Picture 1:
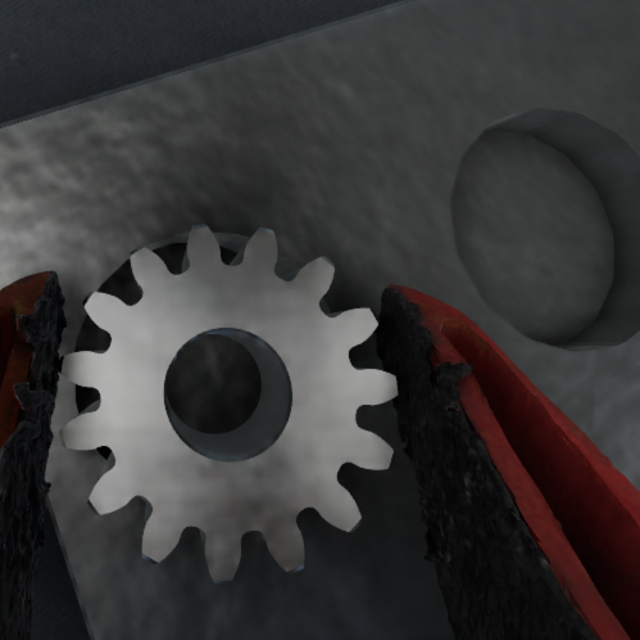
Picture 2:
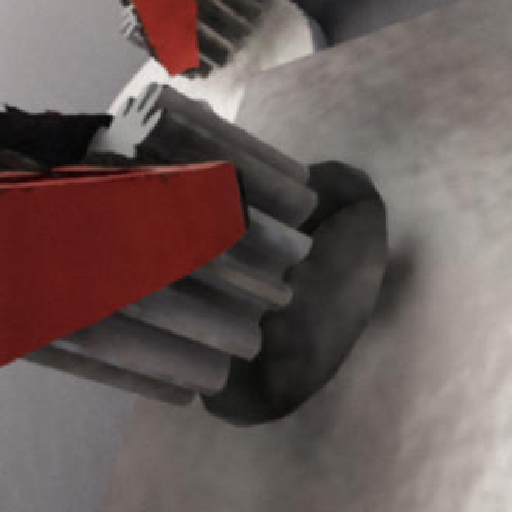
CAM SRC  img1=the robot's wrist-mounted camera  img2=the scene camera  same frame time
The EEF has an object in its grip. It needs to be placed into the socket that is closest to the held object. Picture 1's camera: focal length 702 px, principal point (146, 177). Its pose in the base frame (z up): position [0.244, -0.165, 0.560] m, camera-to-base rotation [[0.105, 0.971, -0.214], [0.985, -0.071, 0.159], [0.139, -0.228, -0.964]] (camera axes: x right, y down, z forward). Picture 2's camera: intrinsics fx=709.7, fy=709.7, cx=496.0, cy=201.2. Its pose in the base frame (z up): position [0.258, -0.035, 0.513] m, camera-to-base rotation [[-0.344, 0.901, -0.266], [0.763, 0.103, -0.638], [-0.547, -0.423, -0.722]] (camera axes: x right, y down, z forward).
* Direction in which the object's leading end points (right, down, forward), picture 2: [0.65, 0.45, 0.61]
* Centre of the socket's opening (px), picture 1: (212, 368)
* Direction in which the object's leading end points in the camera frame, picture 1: [0.02, 0.23, 0.97]
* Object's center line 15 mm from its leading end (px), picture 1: (220, 388)
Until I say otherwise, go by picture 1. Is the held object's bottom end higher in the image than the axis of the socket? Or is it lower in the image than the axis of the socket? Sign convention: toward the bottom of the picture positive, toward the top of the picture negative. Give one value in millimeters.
2.0
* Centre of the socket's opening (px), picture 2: (281, 284)
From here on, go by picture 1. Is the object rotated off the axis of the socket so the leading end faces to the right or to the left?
Right
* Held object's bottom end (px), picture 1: (213, 383)
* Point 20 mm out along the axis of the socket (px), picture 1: (245, 373)
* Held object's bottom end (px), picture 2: (235, 276)
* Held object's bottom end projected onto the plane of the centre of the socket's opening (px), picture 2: (270, 291)
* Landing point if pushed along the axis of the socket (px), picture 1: (202, 380)
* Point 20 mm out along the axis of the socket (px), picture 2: (178, 238)
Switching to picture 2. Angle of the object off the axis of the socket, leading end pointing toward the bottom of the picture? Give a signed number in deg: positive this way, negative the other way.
1
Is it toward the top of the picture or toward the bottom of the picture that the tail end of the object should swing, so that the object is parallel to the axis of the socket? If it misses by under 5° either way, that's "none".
none
